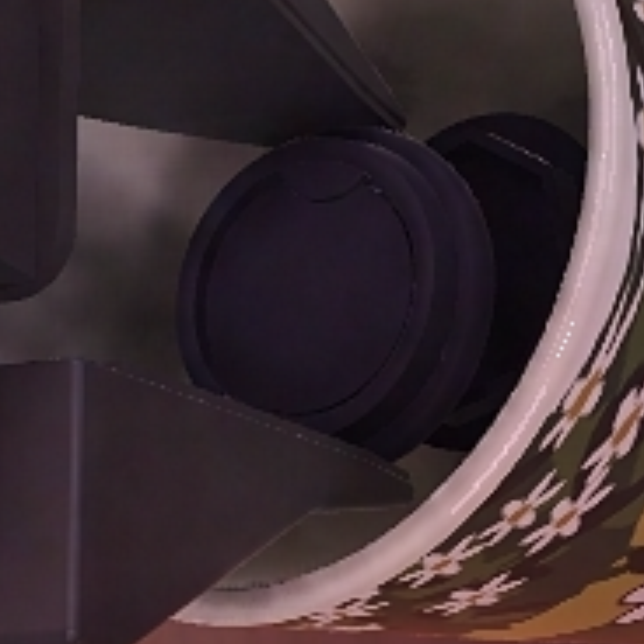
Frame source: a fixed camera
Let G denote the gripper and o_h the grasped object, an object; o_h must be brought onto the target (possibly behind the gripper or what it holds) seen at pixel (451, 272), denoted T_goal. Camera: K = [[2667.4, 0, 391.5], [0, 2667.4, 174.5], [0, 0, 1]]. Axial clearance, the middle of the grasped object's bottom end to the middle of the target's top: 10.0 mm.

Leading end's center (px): x=340, y=303
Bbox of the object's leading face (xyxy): [195, 129, 496, 483]
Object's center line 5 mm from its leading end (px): x=312, y=293
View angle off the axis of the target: 39°
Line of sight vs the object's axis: 36°
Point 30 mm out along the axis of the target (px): x=259, y=207
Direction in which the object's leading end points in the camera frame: [0.53, 0.24, 0.81]
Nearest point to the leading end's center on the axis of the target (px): x=390, y=251
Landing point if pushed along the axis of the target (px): x=401, y=322
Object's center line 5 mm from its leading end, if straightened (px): x=308, y=293

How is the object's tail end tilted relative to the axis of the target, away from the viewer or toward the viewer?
Toward

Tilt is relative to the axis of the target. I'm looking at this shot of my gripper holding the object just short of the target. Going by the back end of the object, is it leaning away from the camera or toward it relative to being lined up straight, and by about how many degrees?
Toward the camera, 6°

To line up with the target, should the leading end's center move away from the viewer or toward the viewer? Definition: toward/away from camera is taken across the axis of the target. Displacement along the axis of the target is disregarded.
Toward

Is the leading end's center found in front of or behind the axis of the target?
Behind
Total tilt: 6°
